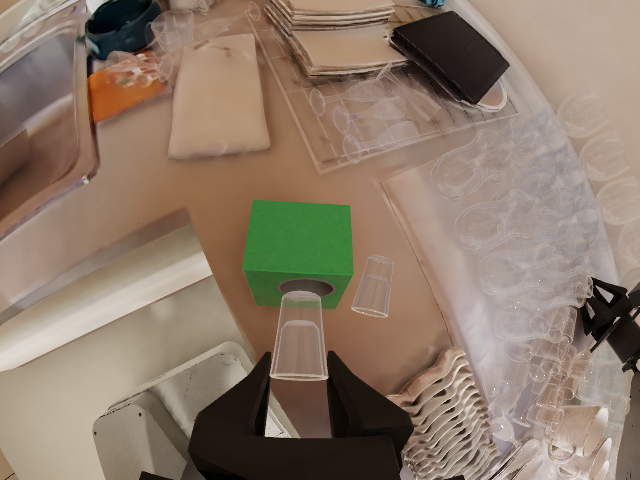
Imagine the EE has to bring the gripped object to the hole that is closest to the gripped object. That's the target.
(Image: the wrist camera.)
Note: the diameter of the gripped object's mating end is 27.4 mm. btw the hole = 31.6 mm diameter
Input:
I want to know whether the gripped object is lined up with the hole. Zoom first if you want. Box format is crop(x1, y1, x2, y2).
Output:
crop(220, 240, 380, 400)
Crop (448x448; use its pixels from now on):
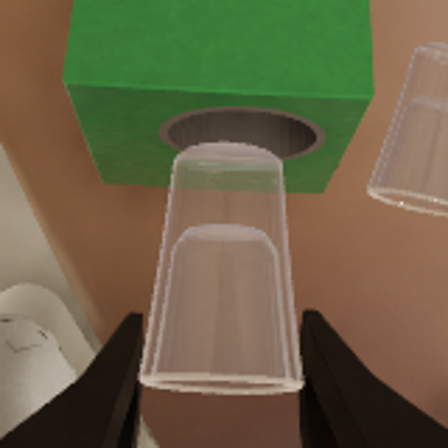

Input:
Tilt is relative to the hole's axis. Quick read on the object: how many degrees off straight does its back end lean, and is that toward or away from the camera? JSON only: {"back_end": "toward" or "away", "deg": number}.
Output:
{"back_end": "toward", "deg": 3}

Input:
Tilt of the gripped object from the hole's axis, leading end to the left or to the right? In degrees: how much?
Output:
0°

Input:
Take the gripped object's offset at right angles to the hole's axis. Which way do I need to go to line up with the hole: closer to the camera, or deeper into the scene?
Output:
Closer to the camera.

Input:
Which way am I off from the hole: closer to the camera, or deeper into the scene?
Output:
Deeper into the scene.

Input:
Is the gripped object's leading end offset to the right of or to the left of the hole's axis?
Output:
Left
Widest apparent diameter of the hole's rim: 148 px
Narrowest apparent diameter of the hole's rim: 50 px
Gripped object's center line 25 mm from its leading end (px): (224, 268)
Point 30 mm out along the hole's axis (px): (238, 276)
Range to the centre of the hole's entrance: 17.2 cm
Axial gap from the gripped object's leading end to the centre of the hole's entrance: 1.6 mm
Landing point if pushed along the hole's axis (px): (228, 154)
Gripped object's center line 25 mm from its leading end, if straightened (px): (224, 269)
